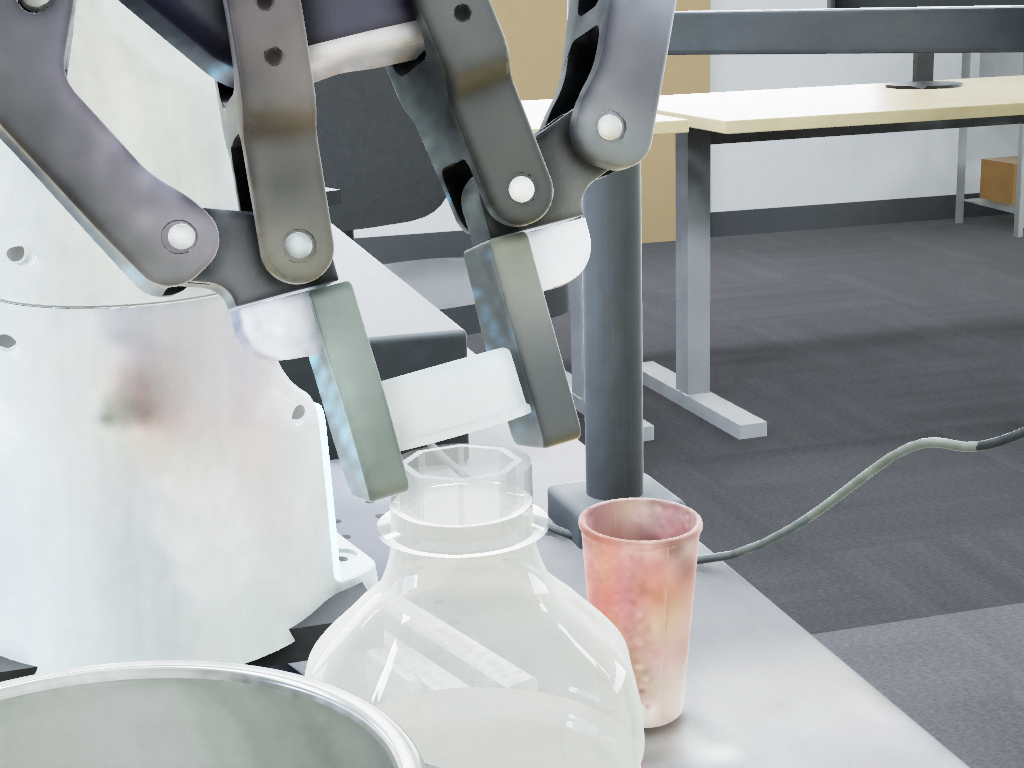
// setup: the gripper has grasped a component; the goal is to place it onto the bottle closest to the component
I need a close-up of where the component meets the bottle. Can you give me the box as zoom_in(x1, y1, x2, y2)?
zoom_in(310, 260, 560, 510)
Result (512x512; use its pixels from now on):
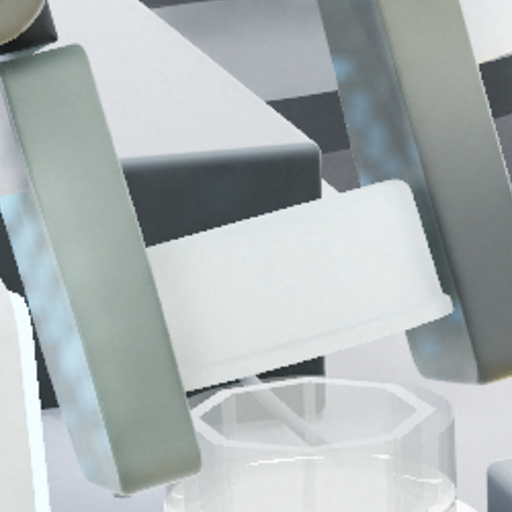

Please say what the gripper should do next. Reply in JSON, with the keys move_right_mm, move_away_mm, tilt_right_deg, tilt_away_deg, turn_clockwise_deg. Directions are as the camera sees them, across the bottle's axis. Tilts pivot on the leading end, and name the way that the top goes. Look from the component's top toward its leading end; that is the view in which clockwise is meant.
{"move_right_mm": 0.8, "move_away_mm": -0.3, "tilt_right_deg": 13, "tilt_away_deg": -13, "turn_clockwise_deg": 0}

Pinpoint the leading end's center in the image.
(297, 354)

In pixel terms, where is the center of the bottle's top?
(308, 413)

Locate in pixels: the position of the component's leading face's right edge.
(458, 308)

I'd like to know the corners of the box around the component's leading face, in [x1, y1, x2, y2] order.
[135, 308, 458, 401]

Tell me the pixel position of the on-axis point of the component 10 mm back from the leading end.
(265, 241)

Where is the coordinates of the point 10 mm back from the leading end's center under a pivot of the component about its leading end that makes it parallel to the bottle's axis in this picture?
(292, 241)

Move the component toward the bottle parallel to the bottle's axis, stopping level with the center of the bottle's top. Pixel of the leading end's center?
(299, 412)

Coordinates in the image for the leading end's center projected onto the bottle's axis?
(306, 354)
